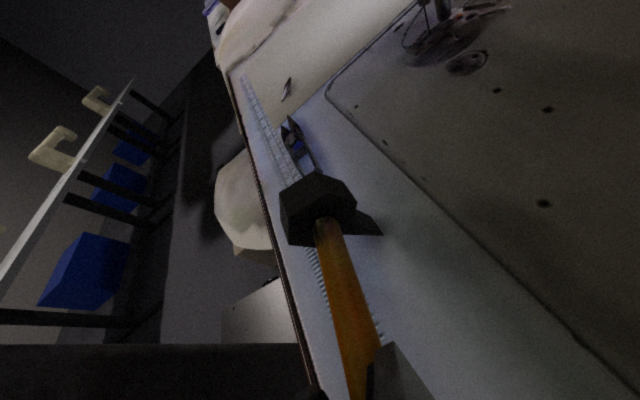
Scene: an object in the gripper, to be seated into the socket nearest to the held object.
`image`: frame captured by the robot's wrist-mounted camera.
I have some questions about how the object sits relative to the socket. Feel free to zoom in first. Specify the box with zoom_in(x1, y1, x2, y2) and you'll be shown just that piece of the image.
zoom_in(250, 190, 390, 330)
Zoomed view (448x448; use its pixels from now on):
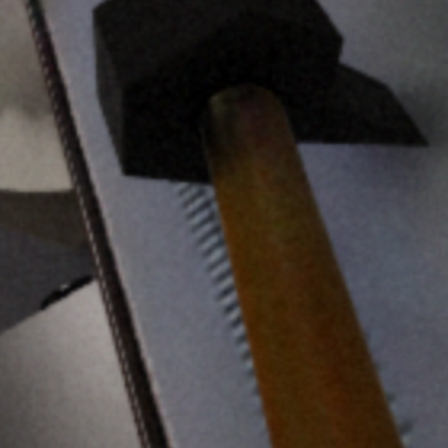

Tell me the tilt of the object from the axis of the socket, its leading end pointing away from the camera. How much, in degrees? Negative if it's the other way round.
15.1

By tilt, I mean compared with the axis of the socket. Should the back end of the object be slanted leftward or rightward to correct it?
It should be slanted rightward.

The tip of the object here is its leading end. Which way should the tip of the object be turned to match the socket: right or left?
Left

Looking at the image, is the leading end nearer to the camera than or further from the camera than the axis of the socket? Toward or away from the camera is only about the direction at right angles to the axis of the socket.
nearer

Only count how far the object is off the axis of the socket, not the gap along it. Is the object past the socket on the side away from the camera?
No
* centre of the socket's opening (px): (233, 110)
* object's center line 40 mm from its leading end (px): (318, 383)
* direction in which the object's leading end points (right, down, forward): [-0.16, -0.52, 0.84]
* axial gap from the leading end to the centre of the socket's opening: 4 mm
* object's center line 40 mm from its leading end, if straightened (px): (387, 403)
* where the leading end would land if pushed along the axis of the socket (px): (229, 92)
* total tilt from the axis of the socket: 16.6°
